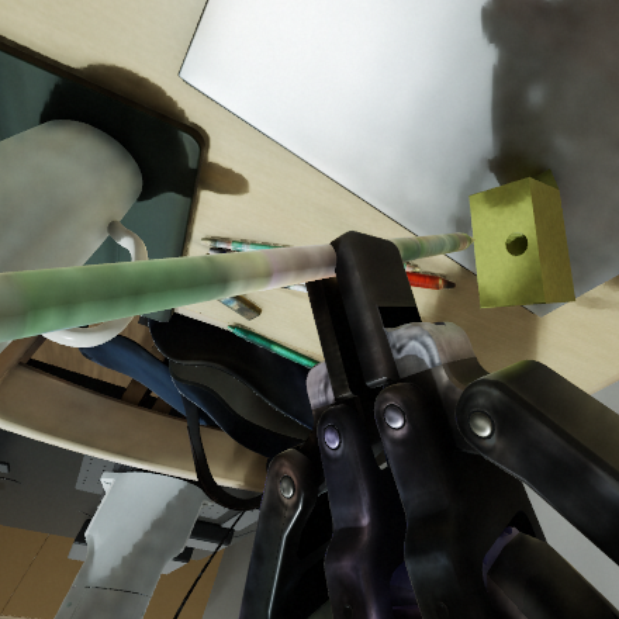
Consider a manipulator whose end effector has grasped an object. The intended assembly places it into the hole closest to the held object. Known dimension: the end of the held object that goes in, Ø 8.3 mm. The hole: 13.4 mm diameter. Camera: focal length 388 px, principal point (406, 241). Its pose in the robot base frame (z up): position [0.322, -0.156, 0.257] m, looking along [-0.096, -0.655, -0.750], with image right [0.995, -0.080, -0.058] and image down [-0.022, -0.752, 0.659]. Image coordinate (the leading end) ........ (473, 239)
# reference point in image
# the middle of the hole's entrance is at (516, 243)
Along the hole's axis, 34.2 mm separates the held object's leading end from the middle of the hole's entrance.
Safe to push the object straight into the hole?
No. Tilt the object's back end 6° toward the top of the picture and 15° away from the viewer, pivoting on its leading end. Shift the object 5 mm toward the viewer. Then guide it straight in.
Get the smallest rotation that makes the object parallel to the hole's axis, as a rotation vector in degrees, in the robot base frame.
[-7, -13, 6]
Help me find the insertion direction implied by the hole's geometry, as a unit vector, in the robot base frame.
[0.62, -0.59, -0.52]
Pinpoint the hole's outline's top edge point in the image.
(518, 231)
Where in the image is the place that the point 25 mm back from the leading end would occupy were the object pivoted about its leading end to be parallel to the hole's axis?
(442, 234)
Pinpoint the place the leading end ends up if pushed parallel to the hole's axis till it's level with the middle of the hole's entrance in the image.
(508, 245)
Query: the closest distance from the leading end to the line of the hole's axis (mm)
5
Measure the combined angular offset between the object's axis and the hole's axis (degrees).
16
